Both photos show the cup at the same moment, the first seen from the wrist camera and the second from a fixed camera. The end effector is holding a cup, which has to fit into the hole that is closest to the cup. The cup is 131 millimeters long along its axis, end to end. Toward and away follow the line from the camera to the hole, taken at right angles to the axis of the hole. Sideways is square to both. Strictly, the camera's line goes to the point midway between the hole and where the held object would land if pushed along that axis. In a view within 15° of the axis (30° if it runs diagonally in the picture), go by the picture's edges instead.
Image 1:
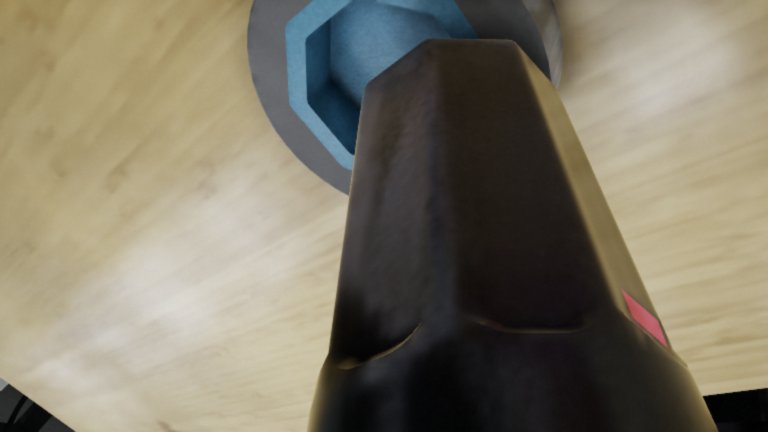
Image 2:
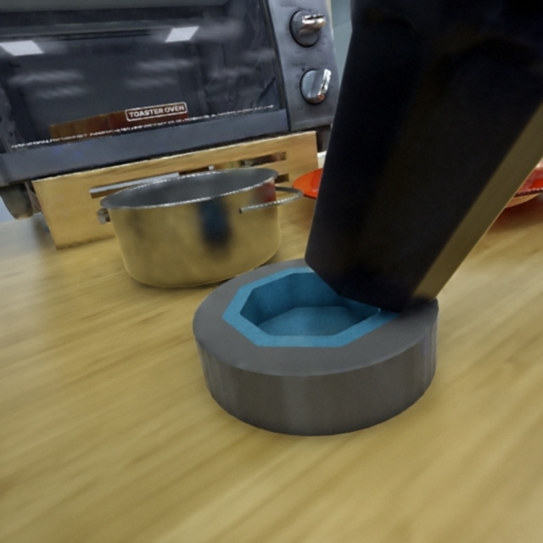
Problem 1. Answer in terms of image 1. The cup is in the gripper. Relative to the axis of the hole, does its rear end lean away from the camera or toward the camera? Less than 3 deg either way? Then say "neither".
neither
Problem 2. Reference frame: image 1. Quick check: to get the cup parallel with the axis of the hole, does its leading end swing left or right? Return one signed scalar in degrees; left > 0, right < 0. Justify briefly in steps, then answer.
Leading end at (455, 114)
50 mm back along its center line: (477, 273)
If it were straight, that would be at (393, 234)
The difference has a component of 94.5 px right
At about 4.64 px/mm, that's 94.5 / 4.64 = 20.4 mm
Its rear end leans asin(20.4 / 50) = 24° that way, so its leading end points left
So: -24
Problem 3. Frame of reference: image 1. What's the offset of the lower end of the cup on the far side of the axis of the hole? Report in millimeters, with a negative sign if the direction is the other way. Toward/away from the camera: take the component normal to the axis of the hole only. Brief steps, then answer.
Image 1: leading end at (455, 114), hole at (387, 93)
Image 2: leading end at (367, 266), hole at (310, 299)
Let g be the gap along the axis, d the offset away from image 1's camera, and s the offset to the right in image 1
s ≈ 19.6 mm
In image 1 it looks -6.3 mm out along the axis: 0.58 g + 0.81 d - 0.08 s = -6.3
In image 2 it looks 10.2 mm out along the axis: 0.89 g - 0.39 d - 0.23 s = 10.2
Solving: g = 10.6 mm, d = -13.5 mm
So: -13.5
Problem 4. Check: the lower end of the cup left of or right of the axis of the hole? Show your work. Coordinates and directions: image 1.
Leading end at (455, 114), hole at (387, 93)
Gap along the axis ≈ 10.6 mm
Pushed straight in, it lands at (464, 95)
Its miss has a component of 67.3 px right
Scale that way ≈ 3.44 px/mm
Offset = 67.3 / 3.44 = 19.6 mm
So: Right
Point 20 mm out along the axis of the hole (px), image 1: (362, 127)
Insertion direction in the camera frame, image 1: [0.35, -0.63, 0.70]
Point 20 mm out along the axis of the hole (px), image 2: (305, 252)
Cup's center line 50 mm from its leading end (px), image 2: (424, 141)
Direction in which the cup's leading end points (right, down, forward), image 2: [-0.21, 0.78, 0.59]
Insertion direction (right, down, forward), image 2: [0.13, 0.92, 0.38]
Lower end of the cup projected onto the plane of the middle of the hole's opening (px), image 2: (368, 291)
